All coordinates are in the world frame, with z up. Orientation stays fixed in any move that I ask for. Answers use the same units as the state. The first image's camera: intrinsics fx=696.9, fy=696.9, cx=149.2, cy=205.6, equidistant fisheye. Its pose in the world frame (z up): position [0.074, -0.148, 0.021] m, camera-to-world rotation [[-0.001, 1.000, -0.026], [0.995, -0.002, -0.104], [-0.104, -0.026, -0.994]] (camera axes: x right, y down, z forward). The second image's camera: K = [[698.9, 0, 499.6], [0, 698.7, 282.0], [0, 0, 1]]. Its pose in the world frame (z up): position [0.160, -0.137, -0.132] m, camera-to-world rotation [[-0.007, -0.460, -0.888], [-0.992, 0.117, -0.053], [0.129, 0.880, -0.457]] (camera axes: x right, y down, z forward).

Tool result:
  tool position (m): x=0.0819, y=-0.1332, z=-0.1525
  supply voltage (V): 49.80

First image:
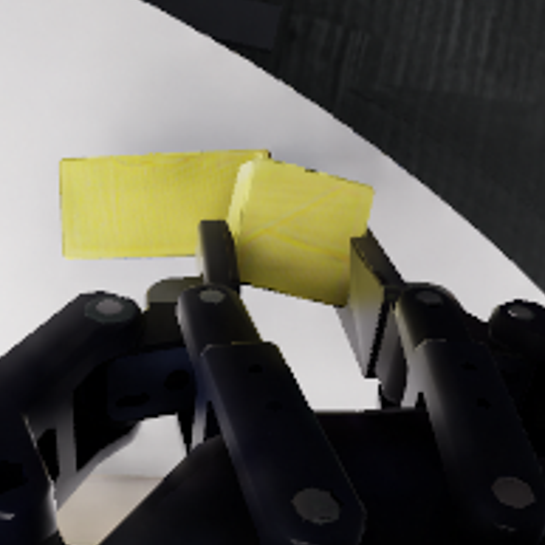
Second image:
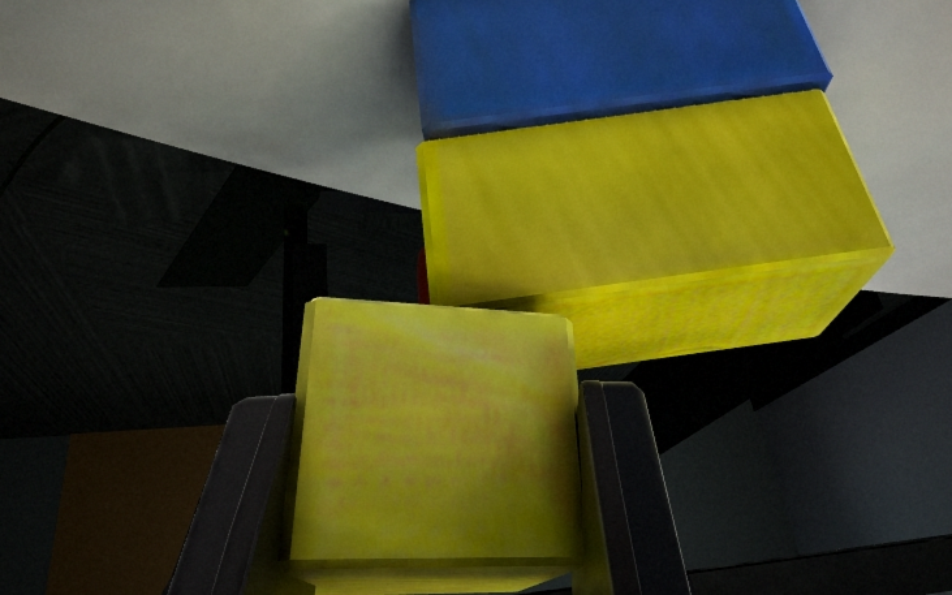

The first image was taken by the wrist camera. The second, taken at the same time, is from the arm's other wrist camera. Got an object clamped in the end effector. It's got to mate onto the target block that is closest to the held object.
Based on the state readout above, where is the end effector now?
x=0.0819, y=-0.1332, z=-0.1525
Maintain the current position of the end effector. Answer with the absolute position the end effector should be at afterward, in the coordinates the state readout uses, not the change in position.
x=0.0819, y=-0.1332, z=-0.1525
